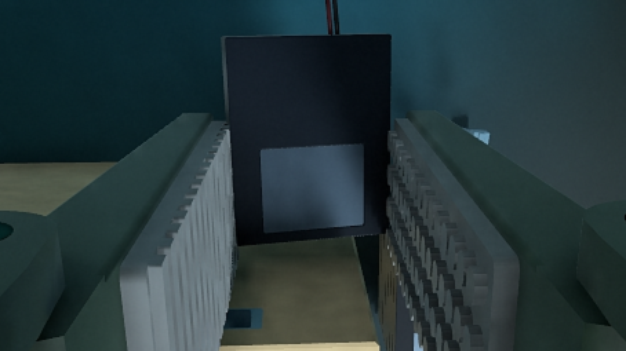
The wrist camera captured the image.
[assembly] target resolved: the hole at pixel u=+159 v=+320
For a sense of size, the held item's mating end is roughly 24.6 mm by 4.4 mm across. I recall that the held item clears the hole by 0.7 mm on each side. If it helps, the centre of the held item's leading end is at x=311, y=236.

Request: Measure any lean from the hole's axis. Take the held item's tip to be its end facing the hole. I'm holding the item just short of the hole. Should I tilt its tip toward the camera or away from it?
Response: Away from the camera.
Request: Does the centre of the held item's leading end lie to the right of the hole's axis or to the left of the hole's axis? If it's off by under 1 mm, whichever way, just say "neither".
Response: Right
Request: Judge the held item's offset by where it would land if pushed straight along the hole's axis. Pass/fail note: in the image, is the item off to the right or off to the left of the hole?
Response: Off to the right
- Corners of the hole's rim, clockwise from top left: x=70, y=313, x=252, y=309, x=250, y=327, x=60, y=332
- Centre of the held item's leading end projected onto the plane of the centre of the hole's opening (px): x=312, y=272
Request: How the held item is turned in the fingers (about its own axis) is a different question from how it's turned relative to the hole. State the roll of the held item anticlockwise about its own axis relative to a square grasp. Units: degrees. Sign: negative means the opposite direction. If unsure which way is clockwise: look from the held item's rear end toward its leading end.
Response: 13
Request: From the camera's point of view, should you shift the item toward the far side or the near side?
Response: The near side
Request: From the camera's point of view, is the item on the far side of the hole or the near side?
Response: The far side
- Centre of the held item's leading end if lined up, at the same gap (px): x=154, y=280
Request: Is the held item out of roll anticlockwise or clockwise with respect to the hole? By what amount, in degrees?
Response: 12° anticlockwise
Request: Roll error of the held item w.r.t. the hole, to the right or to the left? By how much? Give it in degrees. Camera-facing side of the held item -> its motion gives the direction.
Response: 12° right
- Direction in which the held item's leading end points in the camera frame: [0.01, 0.94, 0.34]
